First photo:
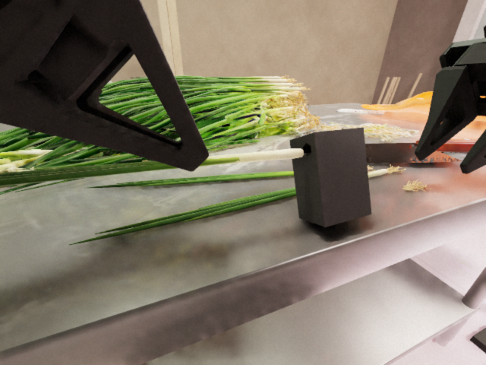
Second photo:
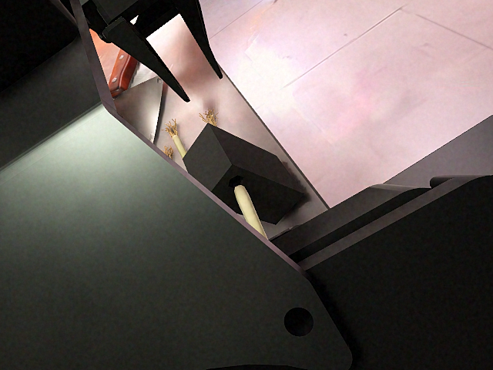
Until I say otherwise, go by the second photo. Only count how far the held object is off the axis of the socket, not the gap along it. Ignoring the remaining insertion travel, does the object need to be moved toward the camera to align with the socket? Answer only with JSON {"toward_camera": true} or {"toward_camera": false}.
{"toward_camera": true}
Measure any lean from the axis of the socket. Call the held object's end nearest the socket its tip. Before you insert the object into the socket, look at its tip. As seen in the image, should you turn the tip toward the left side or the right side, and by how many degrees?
The left side, 4 degrees
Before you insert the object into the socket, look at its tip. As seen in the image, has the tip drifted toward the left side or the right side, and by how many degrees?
The right side, 4 degrees
